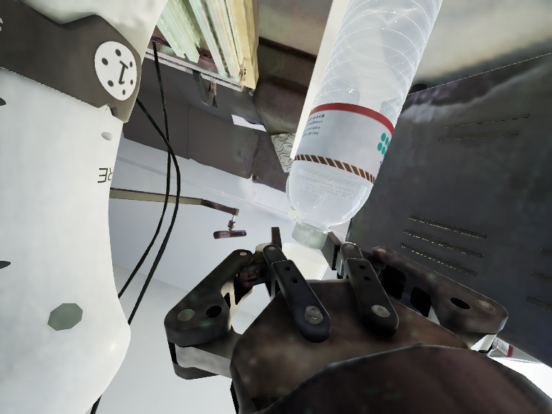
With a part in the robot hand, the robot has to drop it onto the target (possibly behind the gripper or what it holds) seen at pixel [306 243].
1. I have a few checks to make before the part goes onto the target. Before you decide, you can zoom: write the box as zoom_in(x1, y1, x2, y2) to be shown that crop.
zoom_in(240, 200, 340, 300)
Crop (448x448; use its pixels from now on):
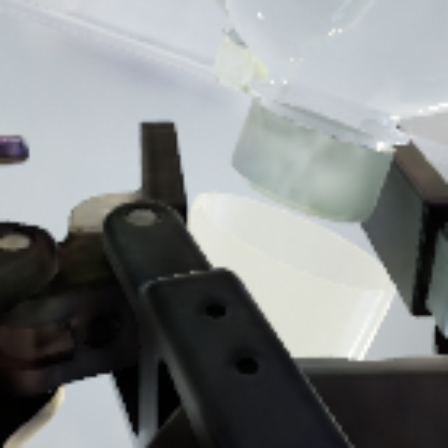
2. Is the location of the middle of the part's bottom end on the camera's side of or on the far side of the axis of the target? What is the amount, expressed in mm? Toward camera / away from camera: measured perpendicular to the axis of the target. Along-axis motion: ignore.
Unclear from this view: probably between 6.0 mm to the camera's side and 6.0 mm to the far side. I'd look again from closer, or from another side.
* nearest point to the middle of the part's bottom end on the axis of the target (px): [283, 233]
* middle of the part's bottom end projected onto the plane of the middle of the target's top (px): [307, 199]
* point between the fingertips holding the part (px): [262, 164]
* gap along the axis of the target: 7.7 mm
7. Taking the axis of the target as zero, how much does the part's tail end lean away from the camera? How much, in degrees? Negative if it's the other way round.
-1
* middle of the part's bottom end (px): [293, 237]
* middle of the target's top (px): [297, 194]
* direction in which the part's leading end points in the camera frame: [0.35, -0.93, -0.07]
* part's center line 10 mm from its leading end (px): [274, 287]
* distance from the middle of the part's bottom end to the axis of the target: 2.0 mm
